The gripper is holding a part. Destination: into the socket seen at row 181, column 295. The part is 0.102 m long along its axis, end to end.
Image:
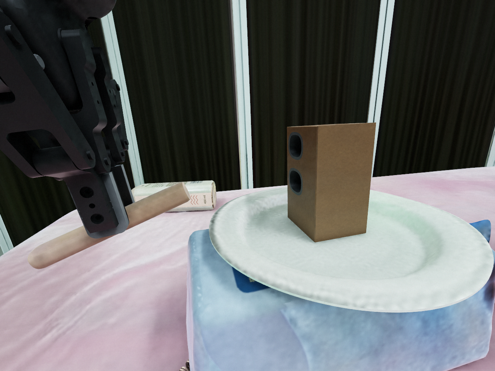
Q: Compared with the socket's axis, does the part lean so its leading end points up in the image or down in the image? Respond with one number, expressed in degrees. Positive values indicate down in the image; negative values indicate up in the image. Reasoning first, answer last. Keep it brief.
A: Leading end at x=186, y=190
50 mm back along its center line: x=116, y=222
If it were straight, that would be at x=107, y=199
The difference has a component of 23.9 px down in the image
At about 1.51 px/mm, that's 23.9 / 1.51 = 15.8 mm
Its tail end leans asin(15.8 / 50) = 18° that way, so its leading end points up in the image
Final answer: -18

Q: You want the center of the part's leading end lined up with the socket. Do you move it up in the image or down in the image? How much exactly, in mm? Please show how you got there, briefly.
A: Leading end at x=186, y=190, socket at x=295, y=181
Gap along the axis ≈ 86.9 mm
Pushed straight in, it lands at x=300, y=177
Its miss has a component of 3.1 px up in the image
Scale that way ≈ 1.24 px/mm
Offset = 3.1 / 1.24 = 2.5 mm
Final answer: Down, 2.5 mm

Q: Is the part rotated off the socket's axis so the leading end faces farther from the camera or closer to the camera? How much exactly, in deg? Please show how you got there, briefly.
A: If it were straight, the part would be seen about 93° from end-on
It's seen about 97° from end-on
Its tail end leans 97 - 93 = 4° farther from the camera, so its leading end points closer to the camera
Final answer: Closer, 4 degrees

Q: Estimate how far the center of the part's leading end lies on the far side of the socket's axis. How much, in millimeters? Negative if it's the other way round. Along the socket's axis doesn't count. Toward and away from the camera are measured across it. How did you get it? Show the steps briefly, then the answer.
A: Leading end at x=186, y=190, socket at x=295, y=181
Gap along the axis ≈ 86.9 mm
Pushed straight in, it lands at x=300, y=177
Its miss has a component of 5.9 px closer to the camera
Scale that way ≈ 0.54 px/mm
Offset = 5.9 / 0.54 = 10.9 mm
Final answer: -10.9
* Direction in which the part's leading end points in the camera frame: [0.90, -0.42, 0.13]
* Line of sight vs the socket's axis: 66 degrees
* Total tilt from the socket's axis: 19 degrees
